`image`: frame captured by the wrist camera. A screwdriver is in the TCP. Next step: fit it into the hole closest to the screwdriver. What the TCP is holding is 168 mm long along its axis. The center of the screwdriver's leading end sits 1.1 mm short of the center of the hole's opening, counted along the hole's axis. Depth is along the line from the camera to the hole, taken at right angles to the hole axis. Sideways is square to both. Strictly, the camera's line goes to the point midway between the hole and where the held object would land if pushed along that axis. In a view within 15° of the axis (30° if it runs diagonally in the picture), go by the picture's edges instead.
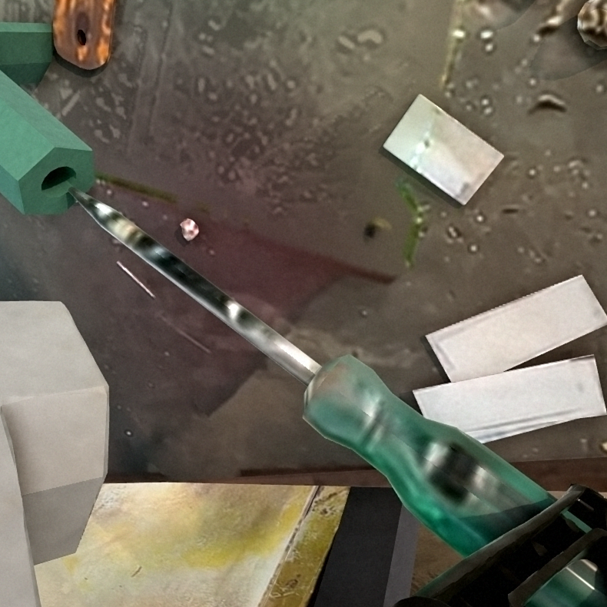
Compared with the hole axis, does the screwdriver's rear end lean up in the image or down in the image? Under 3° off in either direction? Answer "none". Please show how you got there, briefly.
Leading end at [70, 189]
50 mm back along its center line: [214, 299]
If it were straight, that would be at [205, 311]
The difference has a component of 14.5 px up in the image
At about 4.39 px/mm, that's 14.5 / 4.39 = 3.3 mm
Its rear end leans asin(3.3 / 50) = 4° that way, so its leading end points down in the image
Answer: Up
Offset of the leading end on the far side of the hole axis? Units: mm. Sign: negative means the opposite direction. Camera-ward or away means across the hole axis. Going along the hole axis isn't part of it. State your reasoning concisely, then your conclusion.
Leading end at [70, 189], hole at [59, 182]
Gap along the axis ≈ 1.1 mm
Pushed straight in, it lands at [68, 186]
Its miss has a component of 9.3 px away from the camera
Scale that way ≈ 2.71 px/mm
Offset = 9.3 / 2.71 = 3.4 mm
Answer: 3.4
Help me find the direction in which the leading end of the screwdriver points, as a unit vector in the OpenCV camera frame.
[-0.80, -0.55, 0.26]
